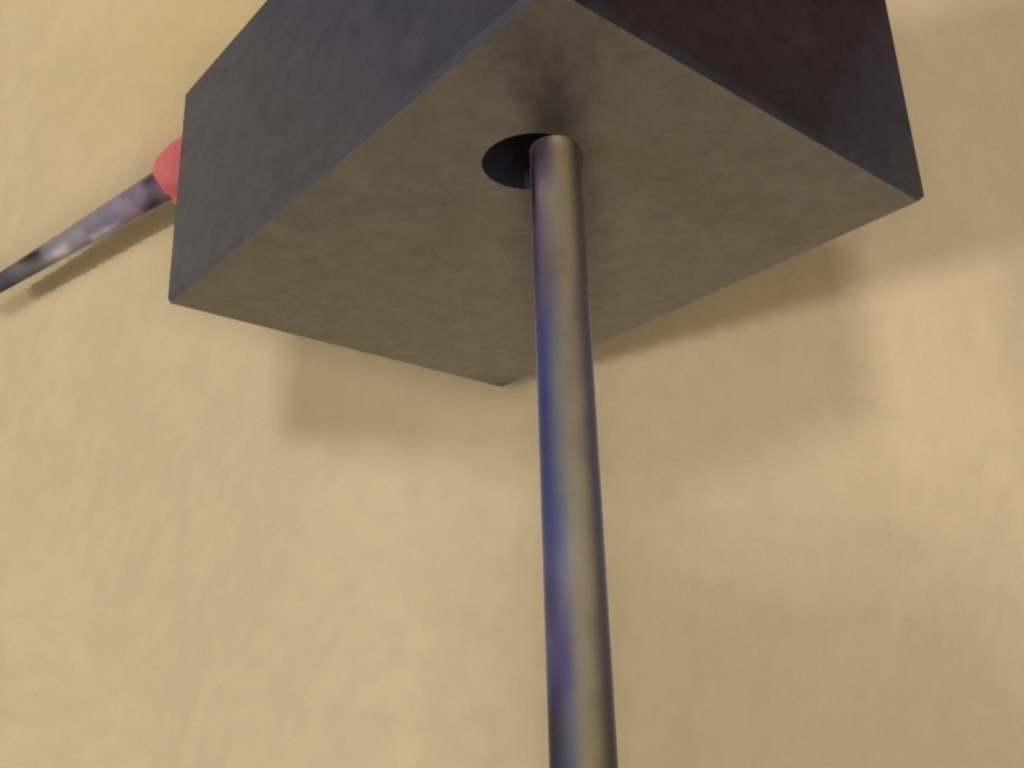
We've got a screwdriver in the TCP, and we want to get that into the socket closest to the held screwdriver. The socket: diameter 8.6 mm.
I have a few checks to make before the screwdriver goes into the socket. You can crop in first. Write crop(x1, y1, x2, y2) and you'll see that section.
crop(260, 0, 770, 510)
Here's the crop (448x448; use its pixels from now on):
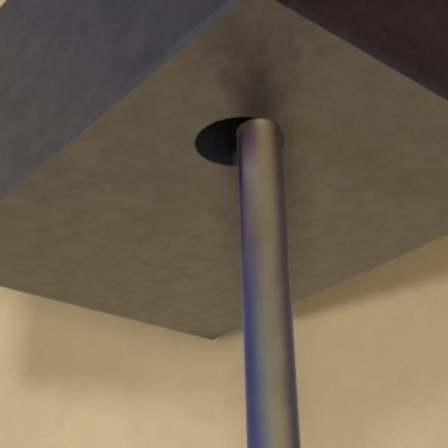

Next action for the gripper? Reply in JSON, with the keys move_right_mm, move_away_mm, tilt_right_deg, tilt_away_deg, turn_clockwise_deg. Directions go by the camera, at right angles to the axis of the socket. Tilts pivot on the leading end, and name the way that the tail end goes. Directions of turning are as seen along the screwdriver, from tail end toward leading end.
{"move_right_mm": -1.8, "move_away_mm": 4.4, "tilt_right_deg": 1, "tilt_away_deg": 0, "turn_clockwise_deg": 0}

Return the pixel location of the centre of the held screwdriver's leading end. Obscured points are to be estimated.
[258, 131]

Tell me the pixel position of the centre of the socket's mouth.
[239, 142]

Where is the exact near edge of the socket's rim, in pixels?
[237, 116]

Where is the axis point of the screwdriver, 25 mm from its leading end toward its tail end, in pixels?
[271, 396]

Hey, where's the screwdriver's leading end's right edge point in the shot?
[281, 129]

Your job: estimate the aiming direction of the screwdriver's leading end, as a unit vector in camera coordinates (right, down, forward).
[-0.03, -0.94, 0.34]

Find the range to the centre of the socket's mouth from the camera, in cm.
8.9 cm

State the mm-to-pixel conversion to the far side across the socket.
5.7

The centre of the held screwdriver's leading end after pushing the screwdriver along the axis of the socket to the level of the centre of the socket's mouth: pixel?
[258, 115]

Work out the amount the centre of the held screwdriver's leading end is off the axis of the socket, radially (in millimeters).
5 mm
